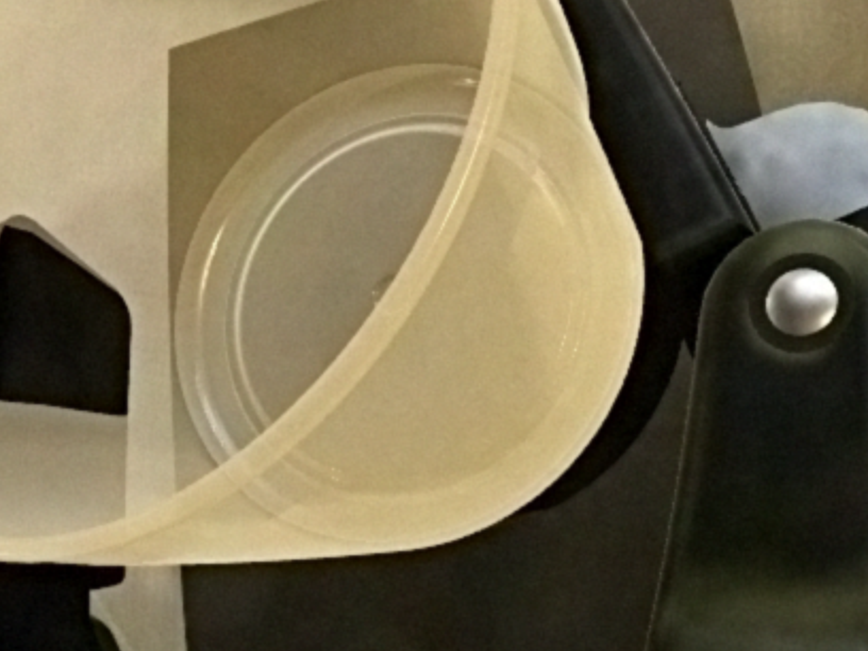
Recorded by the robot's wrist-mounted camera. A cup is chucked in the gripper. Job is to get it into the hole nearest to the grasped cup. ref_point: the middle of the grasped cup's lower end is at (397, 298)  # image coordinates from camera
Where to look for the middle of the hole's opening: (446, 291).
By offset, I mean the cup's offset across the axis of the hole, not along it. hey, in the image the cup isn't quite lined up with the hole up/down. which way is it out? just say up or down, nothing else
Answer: down
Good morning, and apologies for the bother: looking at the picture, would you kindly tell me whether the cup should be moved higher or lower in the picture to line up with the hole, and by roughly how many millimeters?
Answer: Higher, by 3.3 mm
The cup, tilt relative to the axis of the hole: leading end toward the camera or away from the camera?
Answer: toward
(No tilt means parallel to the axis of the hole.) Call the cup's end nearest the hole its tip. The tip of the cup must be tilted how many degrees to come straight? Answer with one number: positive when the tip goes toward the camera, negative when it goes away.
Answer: -4°
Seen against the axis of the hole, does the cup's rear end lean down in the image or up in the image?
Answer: up
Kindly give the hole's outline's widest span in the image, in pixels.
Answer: 470 px
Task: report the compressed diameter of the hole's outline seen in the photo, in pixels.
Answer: 436 px
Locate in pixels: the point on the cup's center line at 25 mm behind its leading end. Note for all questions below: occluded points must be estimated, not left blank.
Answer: (294, 231)
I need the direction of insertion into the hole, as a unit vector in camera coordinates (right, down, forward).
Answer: [0.41, 0.33, 0.85]
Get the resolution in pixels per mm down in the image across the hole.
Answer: 7.4
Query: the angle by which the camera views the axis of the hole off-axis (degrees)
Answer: 21°
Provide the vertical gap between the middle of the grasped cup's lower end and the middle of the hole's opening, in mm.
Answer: 15.6 mm
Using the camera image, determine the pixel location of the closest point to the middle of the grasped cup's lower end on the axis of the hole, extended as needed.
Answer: (403, 271)
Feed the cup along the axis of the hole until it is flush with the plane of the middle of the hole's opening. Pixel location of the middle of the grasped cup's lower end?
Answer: (441, 315)
